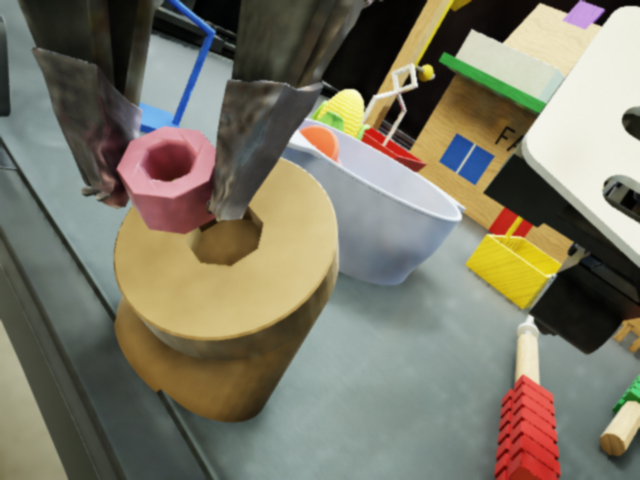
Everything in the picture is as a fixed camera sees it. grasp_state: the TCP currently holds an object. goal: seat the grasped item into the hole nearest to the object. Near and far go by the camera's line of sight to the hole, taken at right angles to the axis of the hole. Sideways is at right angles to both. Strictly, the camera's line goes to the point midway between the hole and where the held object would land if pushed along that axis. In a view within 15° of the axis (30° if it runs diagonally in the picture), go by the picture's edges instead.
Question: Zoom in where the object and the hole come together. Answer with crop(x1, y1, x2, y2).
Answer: crop(80, 110, 300, 330)
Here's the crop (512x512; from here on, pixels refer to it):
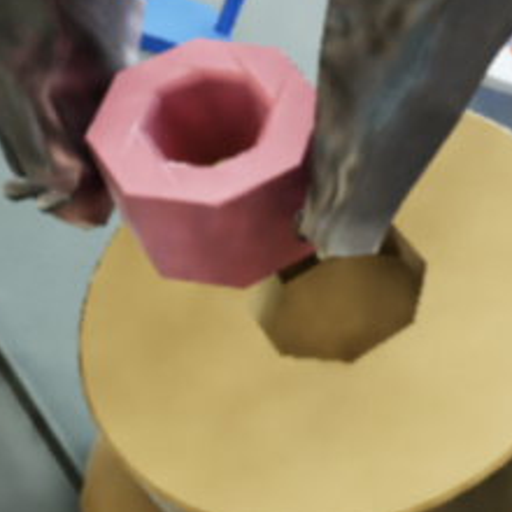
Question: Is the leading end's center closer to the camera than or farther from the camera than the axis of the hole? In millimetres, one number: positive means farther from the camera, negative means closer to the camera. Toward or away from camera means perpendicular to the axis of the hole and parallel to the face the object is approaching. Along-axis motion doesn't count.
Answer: -3.8
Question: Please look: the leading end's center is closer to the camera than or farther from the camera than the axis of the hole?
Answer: Closer
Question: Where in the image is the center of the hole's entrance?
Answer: [337, 286]
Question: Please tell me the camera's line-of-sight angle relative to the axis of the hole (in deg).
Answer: 37 degrees
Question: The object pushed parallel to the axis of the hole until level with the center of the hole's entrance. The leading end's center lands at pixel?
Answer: [296, 331]
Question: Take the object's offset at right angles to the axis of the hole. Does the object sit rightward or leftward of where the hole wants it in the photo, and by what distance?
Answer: Leftward, 6.6 mm
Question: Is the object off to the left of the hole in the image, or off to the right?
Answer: It's off to the left.
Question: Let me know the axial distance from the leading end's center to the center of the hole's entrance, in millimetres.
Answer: 24.5 mm
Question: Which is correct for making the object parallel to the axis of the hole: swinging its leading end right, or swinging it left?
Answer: Right
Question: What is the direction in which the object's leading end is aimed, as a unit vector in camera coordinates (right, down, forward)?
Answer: [-0.03, 0.55, 0.83]
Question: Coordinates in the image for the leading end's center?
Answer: [234, 204]
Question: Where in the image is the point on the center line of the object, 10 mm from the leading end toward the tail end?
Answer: [212, 138]
